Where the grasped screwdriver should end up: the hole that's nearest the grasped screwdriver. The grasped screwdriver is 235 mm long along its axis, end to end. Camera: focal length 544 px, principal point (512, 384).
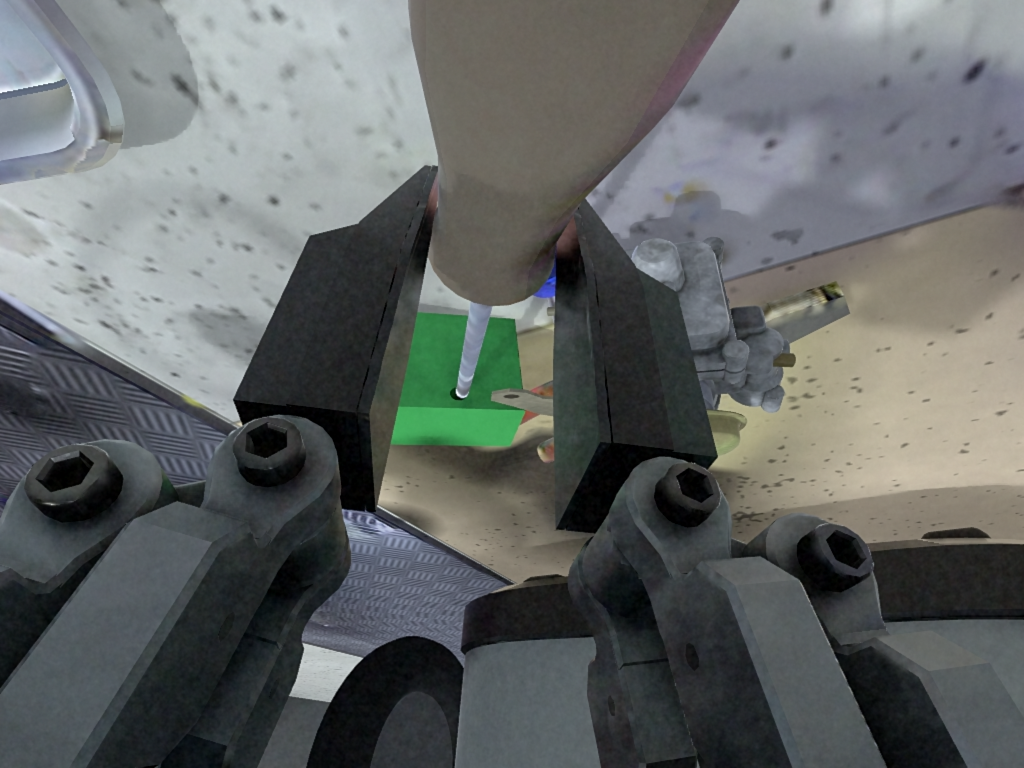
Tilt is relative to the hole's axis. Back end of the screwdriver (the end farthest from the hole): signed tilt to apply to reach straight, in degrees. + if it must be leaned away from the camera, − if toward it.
22°
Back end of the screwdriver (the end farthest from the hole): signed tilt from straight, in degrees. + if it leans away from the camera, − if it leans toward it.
-22°
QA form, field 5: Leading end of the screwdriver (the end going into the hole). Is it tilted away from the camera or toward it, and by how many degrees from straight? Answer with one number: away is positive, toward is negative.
22°
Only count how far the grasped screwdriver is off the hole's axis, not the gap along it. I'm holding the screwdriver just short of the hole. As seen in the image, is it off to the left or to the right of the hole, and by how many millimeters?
To the right, 2 mm
